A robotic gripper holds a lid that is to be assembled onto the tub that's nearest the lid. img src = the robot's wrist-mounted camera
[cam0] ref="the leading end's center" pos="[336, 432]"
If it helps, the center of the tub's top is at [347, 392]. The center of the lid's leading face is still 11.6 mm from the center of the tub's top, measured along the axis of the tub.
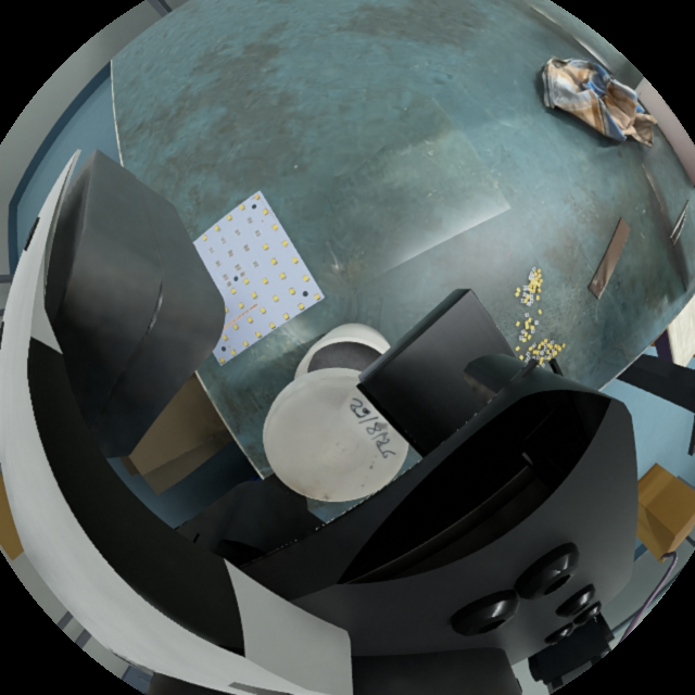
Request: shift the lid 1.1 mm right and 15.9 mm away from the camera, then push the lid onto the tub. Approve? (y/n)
No. That move goes the wrong way. Tilt the lid's back end 9 degrees left, pivoting on its leading end. Move the lid 1.1 mm right and 15.9 mm toward the camera. Then guide it straight on.
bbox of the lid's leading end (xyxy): [267, 367, 403, 482]
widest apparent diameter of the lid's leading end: 135 px
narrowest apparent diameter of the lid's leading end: 115 px
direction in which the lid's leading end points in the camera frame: [-0.07, -0.23, 0.97]
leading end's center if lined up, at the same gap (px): [345, 401]
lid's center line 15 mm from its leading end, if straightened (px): [332, 448]
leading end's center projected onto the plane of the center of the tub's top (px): [338, 421]
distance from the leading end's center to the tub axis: 16.0 mm
